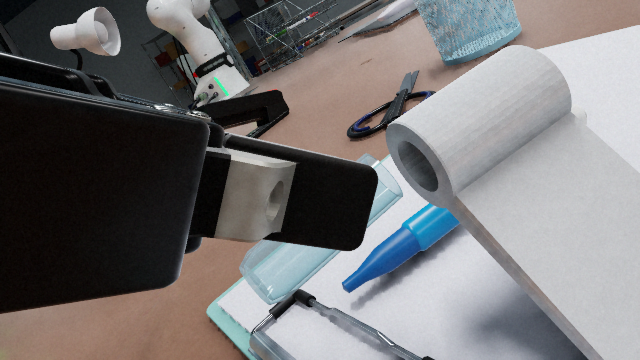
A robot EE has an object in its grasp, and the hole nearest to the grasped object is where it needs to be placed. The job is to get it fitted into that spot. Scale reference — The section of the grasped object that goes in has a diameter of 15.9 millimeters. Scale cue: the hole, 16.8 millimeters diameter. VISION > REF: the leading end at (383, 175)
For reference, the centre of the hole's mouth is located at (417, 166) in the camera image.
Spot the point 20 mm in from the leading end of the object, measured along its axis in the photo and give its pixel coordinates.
(327, 223)
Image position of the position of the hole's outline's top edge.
(399, 141)
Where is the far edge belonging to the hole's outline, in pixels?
(407, 172)
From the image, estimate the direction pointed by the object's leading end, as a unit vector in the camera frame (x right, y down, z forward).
[0.76, -0.64, 0.11]
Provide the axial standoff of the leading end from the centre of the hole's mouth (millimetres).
9.9
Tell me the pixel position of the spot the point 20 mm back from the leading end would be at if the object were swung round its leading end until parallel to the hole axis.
(323, 216)
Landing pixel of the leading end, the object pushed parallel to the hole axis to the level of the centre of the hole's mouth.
(411, 156)
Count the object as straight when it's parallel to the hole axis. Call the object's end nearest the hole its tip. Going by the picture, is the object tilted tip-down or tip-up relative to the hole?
tip-up
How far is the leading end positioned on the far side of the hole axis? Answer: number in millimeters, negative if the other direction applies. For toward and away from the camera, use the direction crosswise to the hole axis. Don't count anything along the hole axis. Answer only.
-0.9
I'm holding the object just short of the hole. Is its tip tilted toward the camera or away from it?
Toward the camera.
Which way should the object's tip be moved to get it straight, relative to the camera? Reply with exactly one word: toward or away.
away
